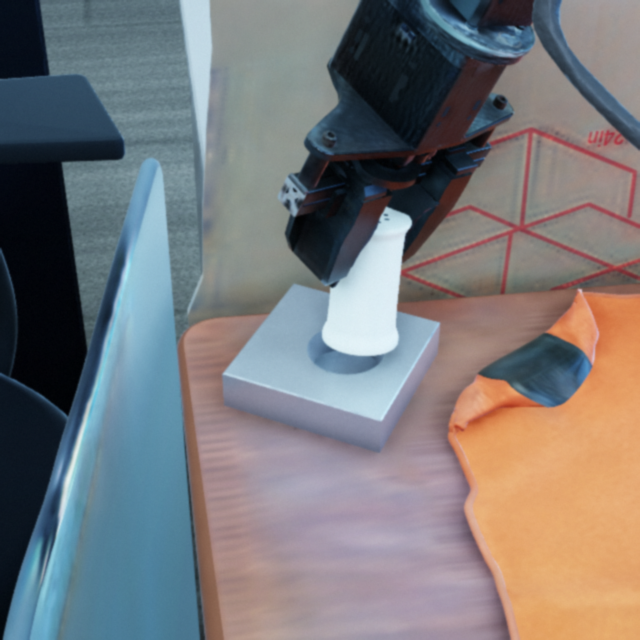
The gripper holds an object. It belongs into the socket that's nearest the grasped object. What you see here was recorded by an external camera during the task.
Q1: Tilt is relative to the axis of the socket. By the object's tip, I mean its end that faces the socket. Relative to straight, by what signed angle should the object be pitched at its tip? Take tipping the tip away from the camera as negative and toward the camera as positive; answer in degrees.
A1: -13°

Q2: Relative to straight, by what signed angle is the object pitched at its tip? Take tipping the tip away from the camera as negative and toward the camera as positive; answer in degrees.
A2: +13°

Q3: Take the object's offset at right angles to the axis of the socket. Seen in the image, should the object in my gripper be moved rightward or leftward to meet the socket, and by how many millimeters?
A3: Leftward, 5.1 mm

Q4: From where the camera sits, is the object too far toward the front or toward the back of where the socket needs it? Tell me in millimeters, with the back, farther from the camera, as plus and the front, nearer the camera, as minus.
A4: -3.6 mm

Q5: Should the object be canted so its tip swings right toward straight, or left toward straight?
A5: Right
